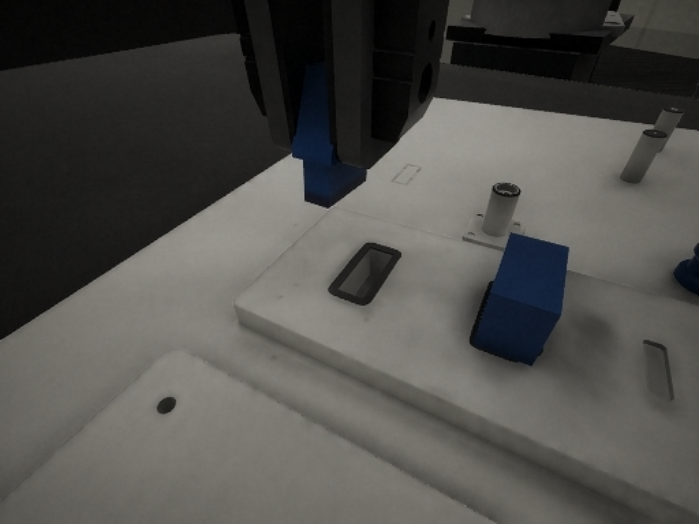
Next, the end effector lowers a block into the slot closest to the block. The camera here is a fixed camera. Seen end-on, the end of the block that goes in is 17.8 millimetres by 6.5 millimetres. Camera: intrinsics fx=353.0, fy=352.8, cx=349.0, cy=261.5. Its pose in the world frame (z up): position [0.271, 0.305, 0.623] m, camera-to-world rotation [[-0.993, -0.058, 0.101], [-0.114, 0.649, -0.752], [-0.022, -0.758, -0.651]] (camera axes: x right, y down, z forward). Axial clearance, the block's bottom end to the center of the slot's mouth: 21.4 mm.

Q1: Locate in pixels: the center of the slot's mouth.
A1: [366, 270]
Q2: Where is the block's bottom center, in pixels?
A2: [337, 190]
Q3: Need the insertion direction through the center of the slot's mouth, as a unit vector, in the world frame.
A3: [0.00, 0.00, -1.00]
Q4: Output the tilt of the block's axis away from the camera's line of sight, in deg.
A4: 65
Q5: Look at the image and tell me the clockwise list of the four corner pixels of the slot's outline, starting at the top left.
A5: [370, 246], [394, 254], [362, 299], [336, 289]
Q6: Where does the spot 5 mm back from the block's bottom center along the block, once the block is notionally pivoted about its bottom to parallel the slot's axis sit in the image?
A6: [336, 170]
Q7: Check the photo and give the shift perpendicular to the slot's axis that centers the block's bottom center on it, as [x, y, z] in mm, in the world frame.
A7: [-7.6, 4.2, 0.0]
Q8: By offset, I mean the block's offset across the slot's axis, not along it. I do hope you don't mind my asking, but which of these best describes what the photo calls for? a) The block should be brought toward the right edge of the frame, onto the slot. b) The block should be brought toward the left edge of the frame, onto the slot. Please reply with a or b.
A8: a
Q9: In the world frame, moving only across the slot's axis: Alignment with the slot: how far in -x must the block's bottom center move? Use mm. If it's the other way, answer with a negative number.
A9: 7.6
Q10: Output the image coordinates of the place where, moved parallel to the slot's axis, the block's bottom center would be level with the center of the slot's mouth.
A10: [340, 259]
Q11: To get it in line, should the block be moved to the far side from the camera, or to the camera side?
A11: To the camera side, 5.0 mm.
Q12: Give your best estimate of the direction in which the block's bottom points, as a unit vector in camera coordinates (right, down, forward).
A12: [-0.04, 0.80, 0.60]
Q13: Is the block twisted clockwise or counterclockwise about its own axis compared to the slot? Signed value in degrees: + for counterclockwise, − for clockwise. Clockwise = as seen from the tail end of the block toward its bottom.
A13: -1
